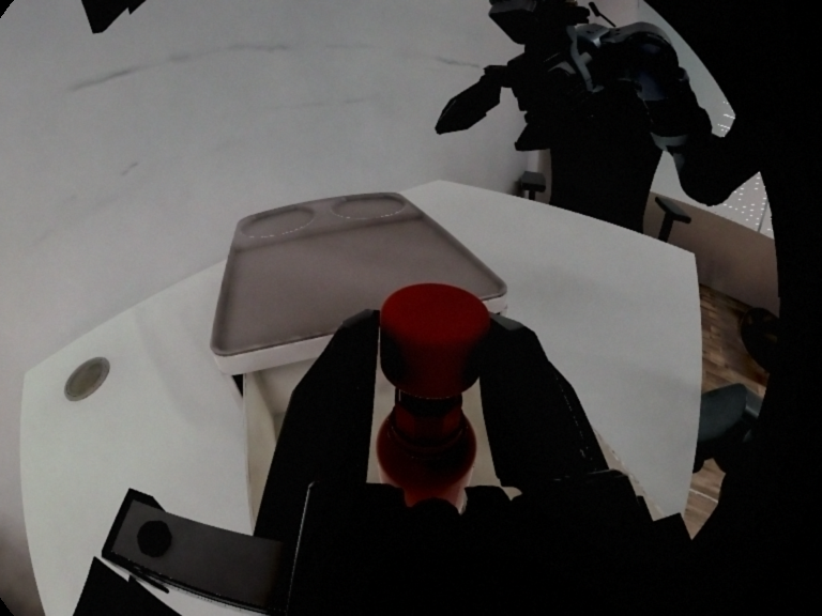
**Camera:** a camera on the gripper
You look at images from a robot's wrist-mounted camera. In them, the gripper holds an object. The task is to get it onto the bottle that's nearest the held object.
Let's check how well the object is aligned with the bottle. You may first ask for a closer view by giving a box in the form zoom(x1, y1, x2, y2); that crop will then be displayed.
zoom(340, 240, 570, 470)
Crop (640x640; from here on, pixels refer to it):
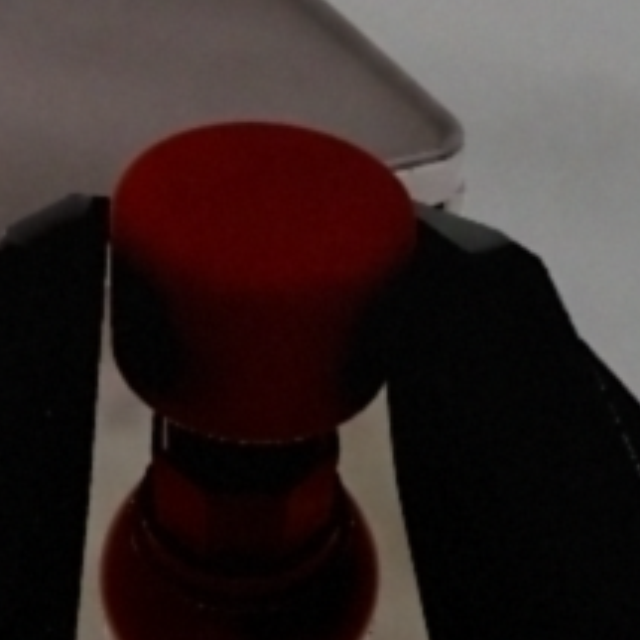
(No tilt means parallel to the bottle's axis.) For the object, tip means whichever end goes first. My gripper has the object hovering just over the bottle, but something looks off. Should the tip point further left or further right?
Further right.
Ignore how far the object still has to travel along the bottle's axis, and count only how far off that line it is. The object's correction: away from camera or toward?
Away from the camera.
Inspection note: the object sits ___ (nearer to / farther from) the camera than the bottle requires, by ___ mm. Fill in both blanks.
Nearer to, 5 mm
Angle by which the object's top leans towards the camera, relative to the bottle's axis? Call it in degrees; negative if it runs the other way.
-2.5
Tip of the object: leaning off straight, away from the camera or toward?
Toward
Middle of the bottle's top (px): [245, 420]
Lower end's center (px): [251, 342]
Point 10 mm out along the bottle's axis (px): [247, 364]
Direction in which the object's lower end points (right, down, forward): [-0.04, 0.84, 0.54]
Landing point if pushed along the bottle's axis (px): [247, 453]
